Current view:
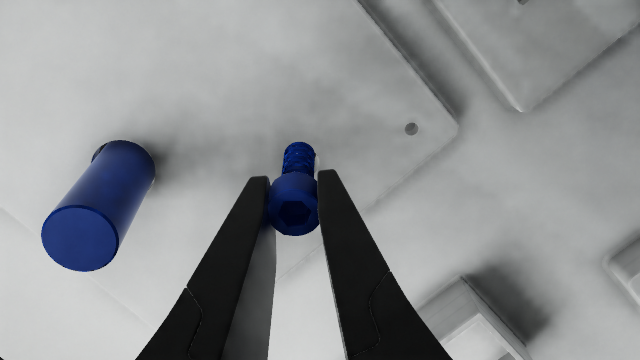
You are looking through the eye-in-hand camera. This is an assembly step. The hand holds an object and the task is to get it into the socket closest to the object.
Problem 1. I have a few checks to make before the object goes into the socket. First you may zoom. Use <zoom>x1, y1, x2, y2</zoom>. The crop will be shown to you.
<zoom>220, 90, 360, 230</zoom>
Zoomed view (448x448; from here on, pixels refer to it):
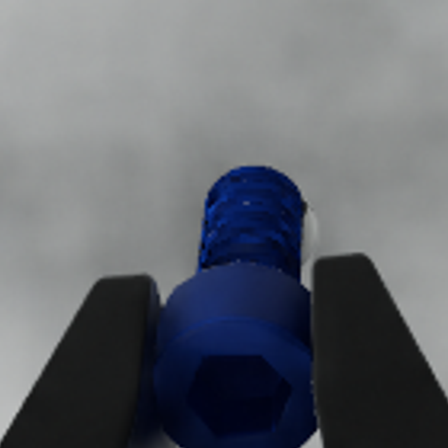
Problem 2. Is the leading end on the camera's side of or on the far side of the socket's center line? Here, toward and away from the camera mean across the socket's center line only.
camera's side
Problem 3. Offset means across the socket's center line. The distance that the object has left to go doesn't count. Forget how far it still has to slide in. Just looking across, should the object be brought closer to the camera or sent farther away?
farther away
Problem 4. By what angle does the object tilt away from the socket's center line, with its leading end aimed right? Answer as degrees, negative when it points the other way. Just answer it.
6
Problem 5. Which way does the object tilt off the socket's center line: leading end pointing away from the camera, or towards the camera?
towards
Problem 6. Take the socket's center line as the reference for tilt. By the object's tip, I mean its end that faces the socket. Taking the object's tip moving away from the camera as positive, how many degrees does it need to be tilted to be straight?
8°
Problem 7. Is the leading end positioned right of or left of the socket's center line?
left
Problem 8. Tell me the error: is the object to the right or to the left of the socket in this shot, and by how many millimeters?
To the left, 0.6 millimeters
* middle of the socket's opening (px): (265, 233)
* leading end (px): (254, 205)
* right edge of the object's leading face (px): (304, 201)
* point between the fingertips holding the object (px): (228, 312)
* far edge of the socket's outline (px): (271, 280)
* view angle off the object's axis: 28°
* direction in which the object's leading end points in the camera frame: [0.01, -0.50, 0.86]
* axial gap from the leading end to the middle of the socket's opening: 10.0 mm
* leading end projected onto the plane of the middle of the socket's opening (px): (249, 167)
